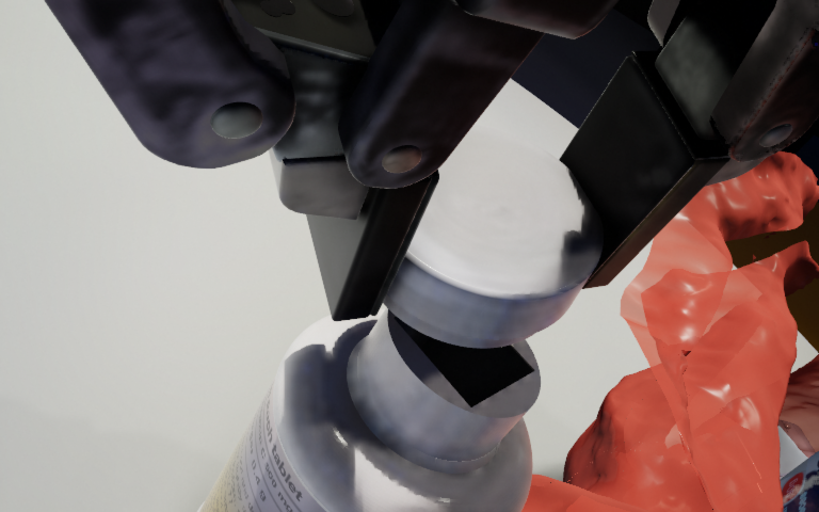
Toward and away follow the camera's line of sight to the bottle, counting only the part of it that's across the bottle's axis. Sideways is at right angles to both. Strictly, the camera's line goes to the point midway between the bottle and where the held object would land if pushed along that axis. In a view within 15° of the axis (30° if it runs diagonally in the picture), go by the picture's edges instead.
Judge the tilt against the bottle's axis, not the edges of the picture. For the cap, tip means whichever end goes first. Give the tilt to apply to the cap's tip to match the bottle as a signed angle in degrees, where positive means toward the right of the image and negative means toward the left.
-7°
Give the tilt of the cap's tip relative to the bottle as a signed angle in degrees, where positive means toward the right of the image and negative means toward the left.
+7°
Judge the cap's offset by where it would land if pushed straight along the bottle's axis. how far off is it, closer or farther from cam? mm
farther, 2 mm
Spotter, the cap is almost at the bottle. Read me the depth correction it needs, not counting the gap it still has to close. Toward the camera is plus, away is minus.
+2 mm
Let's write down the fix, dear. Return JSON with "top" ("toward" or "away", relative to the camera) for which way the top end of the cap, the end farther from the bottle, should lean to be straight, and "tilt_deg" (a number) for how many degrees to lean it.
{"top": "away", "tilt_deg": 15}
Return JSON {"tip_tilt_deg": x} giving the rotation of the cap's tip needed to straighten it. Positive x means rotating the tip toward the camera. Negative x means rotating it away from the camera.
{"tip_tilt_deg": 15}
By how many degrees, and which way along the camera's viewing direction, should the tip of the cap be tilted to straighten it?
15° toward the camera
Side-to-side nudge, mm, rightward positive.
9 mm
